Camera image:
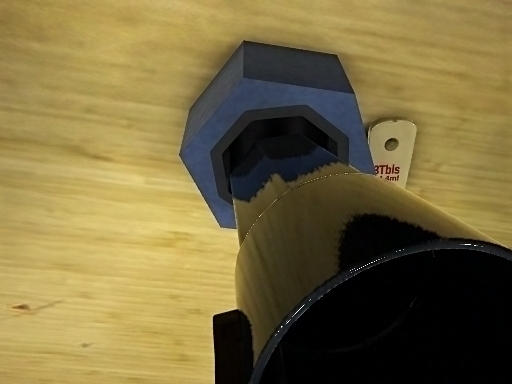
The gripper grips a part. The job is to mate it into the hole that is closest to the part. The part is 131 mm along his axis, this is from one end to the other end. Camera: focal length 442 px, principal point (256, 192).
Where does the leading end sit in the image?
(282, 185)
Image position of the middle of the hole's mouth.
(280, 168)
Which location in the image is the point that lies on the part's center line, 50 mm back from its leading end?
(311, 230)
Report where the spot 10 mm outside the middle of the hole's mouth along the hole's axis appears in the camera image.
(282, 179)
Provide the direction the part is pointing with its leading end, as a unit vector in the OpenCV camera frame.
[-0.17, -0.37, 0.91]
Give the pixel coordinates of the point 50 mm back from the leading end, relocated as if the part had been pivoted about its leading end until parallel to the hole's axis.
(290, 257)
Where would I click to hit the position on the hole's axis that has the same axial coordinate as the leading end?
(282, 184)
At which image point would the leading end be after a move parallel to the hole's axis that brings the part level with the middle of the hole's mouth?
(280, 169)
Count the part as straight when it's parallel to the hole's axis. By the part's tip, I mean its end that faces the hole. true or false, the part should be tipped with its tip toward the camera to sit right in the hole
true
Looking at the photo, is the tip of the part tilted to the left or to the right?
To the left.
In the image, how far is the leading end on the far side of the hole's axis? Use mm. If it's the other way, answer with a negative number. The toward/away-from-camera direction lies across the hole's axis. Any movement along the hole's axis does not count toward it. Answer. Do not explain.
0.5
